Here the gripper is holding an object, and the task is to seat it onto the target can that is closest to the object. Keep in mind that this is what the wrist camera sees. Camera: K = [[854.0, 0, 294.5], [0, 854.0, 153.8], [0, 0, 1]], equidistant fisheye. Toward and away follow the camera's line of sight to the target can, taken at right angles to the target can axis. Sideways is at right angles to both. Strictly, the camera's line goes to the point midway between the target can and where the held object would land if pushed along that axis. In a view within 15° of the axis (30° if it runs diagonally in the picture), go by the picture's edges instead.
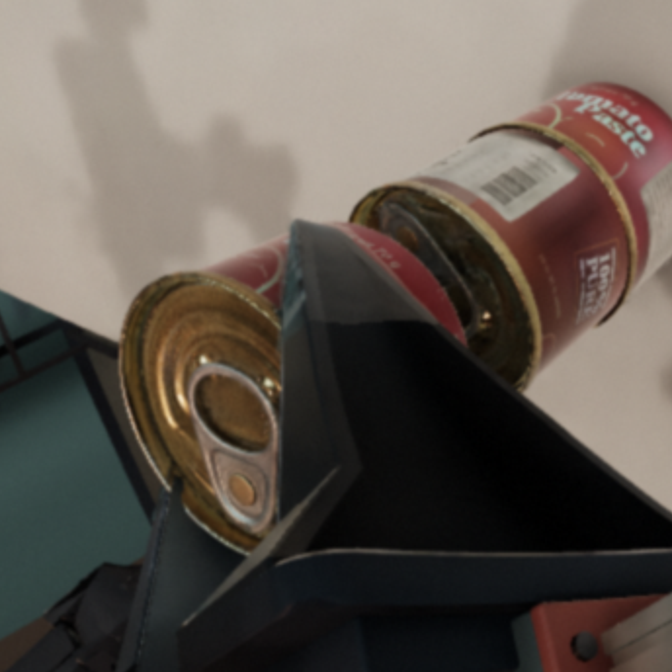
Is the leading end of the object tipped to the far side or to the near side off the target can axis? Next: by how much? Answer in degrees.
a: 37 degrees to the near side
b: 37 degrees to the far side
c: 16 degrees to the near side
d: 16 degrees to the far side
d
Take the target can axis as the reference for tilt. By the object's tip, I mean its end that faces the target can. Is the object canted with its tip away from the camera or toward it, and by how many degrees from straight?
Tip away from the camera, 16°
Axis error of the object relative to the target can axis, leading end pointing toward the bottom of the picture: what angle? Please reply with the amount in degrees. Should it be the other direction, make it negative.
1
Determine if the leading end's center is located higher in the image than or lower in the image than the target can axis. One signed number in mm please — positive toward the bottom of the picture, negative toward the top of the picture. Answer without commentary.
-0.5
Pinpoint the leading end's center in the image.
(362,347)
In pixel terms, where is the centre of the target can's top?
(430,304)
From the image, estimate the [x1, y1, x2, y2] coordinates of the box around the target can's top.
[343, 184, 534, 415]
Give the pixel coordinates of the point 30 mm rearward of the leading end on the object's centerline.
(259,409)
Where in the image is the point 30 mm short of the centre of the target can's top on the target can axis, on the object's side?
(324,375)
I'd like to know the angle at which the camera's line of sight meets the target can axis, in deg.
54 degrees
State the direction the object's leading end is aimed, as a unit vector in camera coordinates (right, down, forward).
[0.65, -0.20, 0.73]
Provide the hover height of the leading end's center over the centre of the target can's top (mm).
19.6 mm
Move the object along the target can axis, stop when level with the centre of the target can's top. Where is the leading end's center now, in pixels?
(429,302)
